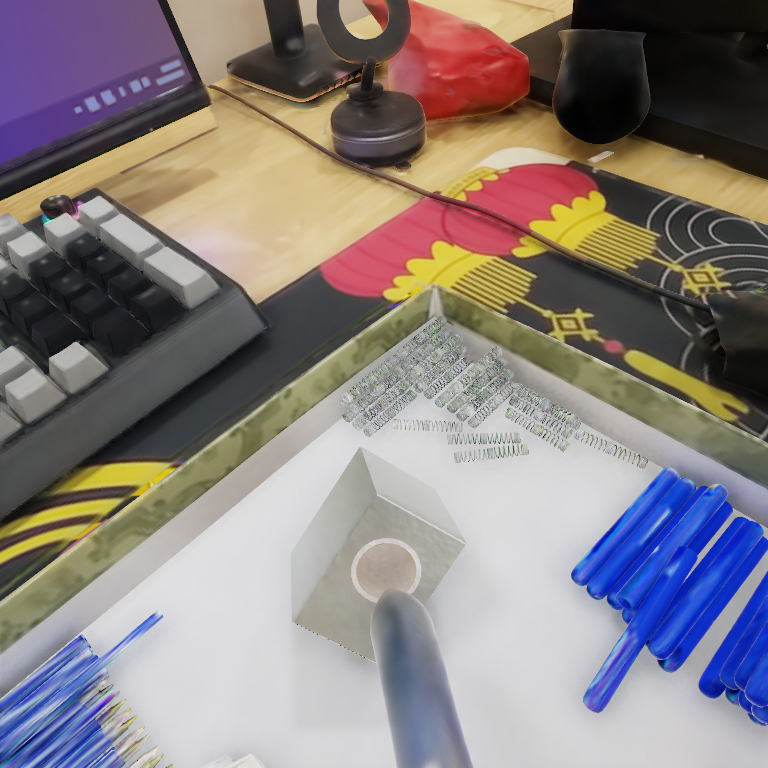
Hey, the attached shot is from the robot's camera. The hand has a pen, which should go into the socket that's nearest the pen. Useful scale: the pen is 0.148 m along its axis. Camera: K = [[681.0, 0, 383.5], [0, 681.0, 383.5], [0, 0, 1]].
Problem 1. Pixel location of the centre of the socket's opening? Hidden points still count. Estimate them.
(386, 571)
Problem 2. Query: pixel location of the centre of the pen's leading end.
(393, 600)
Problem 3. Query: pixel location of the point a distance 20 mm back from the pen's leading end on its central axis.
(407, 652)
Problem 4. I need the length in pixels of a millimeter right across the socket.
3.9
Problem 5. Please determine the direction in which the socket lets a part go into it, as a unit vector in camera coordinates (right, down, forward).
[-0.14, -0.22, 0.97]
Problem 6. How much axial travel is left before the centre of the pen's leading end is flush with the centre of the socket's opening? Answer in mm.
23 mm
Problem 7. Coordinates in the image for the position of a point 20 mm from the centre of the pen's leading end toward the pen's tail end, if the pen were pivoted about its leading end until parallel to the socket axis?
(409, 653)
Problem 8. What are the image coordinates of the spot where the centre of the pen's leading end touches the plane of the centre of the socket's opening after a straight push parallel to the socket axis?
(380, 554)
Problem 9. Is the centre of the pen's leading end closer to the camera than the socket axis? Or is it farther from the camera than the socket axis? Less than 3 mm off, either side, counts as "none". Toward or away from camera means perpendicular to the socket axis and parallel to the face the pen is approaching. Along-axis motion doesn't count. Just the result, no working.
closer
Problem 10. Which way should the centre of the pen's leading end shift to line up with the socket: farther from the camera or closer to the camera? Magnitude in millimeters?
5 mm farther
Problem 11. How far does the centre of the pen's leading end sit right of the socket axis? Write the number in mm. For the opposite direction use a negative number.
0
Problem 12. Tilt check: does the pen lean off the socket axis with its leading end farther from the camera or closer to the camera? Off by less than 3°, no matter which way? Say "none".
none
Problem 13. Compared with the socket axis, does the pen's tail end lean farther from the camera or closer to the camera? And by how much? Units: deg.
1° closer
